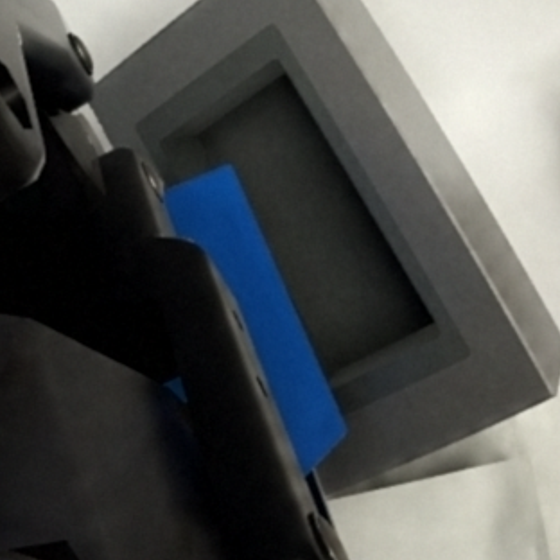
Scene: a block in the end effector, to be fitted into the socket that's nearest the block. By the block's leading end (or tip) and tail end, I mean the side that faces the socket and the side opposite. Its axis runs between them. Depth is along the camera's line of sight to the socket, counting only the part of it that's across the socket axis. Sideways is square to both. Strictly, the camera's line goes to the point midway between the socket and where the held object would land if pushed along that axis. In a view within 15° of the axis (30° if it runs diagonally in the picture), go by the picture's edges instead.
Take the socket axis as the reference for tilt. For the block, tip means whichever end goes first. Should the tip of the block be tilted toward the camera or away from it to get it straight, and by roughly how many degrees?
Away from the camera, 11°
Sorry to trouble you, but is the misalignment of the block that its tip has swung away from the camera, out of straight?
No
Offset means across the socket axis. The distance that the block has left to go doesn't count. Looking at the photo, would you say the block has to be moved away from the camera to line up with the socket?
No
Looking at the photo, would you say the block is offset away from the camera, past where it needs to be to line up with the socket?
Yes
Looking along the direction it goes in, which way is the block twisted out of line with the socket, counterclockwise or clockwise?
It's twisted 10° clockwise out of line.
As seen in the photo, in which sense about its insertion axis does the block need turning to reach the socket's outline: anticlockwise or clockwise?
anticlockwise
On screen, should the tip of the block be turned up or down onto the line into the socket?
down
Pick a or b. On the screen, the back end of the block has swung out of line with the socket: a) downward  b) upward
a
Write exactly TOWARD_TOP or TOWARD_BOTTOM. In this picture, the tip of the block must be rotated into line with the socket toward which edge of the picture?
TOWARD_BOTTOM
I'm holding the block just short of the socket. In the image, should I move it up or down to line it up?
up
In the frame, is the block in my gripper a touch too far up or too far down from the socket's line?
down
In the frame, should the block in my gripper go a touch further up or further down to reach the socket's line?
up
